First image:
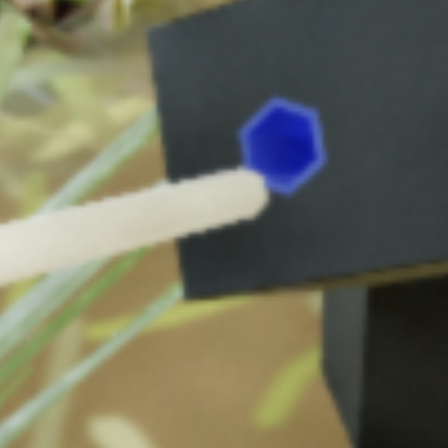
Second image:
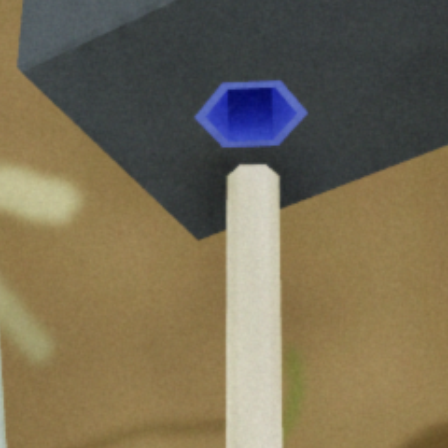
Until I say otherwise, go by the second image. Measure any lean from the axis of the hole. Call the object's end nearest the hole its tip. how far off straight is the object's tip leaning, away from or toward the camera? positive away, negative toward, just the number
-10°
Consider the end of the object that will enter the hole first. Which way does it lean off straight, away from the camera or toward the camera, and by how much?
Toward the camera, 10°
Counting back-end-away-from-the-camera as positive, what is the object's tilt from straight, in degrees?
10 degrees
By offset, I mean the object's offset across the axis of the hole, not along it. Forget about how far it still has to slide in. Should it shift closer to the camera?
Yes
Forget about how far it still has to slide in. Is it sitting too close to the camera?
No
